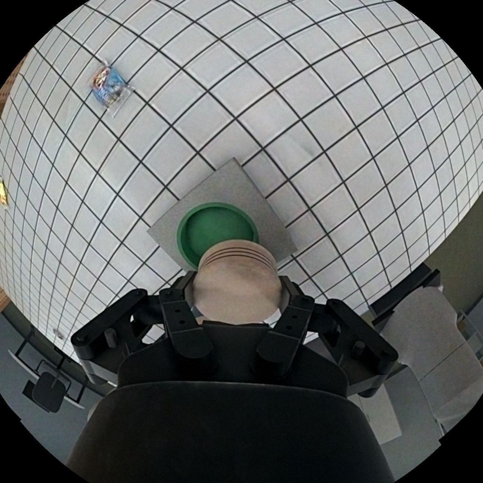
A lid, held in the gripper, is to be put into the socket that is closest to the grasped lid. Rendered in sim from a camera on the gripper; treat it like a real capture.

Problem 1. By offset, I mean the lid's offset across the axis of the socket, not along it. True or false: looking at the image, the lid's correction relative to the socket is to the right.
False
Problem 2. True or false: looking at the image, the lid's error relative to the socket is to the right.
True
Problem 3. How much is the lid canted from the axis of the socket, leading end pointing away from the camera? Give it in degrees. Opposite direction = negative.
-2
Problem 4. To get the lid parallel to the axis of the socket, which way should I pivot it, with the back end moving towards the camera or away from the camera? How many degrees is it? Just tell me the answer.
towards, 2°
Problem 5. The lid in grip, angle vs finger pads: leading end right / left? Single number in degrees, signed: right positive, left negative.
0
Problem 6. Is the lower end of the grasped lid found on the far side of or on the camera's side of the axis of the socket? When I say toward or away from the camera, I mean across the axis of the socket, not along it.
far side
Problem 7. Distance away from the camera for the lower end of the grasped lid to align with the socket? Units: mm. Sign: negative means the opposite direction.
-14
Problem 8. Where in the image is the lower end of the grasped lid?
[237, 274]
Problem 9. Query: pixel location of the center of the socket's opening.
[217, 242]
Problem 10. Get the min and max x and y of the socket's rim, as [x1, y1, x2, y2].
[180, 206, 254, 273]
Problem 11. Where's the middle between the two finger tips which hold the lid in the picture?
[237, 285]
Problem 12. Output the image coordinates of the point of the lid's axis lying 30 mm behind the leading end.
[236, 300]
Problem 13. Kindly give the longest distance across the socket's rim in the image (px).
75 px
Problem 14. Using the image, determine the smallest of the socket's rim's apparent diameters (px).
66 px
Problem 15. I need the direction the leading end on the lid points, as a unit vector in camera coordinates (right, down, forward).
[0.01, -0.49, 0.87]
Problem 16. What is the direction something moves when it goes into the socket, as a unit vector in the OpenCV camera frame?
[0.00, -0.46, 0.89]
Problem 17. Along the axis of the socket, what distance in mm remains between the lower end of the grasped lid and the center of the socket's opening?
23 mm
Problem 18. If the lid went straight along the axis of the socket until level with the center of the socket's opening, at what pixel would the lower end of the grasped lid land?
[238, 259]
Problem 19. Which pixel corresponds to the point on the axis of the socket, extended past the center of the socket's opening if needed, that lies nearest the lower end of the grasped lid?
[213, 256]
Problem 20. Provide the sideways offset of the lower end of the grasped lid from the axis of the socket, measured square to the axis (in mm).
25 mm
